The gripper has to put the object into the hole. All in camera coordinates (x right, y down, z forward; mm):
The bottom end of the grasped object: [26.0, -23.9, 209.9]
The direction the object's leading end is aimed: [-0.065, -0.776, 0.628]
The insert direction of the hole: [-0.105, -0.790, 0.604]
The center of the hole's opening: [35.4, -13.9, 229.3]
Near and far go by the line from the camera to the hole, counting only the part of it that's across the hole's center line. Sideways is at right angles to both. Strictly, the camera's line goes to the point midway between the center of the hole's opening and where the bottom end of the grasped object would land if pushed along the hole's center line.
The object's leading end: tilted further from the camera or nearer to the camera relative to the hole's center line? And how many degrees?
Further, 2°
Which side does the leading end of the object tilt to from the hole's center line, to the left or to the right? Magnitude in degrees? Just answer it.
Right, 2°
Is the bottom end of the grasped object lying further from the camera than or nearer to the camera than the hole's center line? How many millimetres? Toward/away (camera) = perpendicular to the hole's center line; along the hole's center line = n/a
Nearer, 23.3 mm
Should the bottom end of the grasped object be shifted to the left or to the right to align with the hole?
Right
